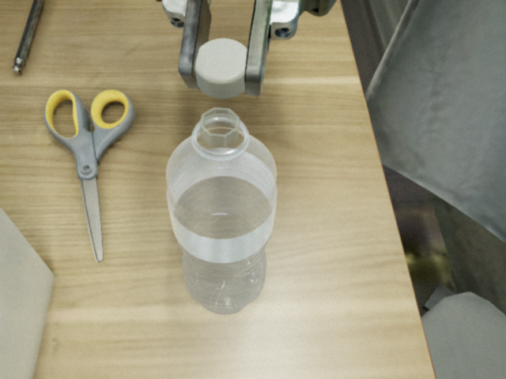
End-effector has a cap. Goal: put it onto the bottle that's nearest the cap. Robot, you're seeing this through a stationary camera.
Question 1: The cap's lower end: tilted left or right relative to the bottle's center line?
Right

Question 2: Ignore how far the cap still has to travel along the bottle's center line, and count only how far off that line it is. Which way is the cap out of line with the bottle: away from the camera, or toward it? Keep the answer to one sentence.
It is out of line away from the camera.

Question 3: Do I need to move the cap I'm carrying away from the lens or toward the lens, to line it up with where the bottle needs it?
I need to move it toward the lens.

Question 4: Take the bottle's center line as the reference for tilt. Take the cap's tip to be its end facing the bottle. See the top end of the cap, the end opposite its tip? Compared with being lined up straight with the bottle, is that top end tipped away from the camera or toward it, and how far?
Toward the camera, 8 degrees.

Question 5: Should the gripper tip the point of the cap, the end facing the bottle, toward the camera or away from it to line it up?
Toward the camera

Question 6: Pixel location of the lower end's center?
[223, 76]

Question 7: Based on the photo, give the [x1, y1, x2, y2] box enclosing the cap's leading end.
[196, 54, 251, 98]

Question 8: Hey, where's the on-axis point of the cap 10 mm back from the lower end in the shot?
[222, 60]

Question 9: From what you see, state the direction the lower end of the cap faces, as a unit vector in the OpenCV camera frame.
[0.02, 0.43, 0.90]

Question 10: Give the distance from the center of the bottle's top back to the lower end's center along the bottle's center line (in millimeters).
23.8 mm

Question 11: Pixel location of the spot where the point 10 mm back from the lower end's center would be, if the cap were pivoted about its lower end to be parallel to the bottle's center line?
[223, 58]

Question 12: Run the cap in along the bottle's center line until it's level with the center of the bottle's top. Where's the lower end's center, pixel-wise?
[224, 112]
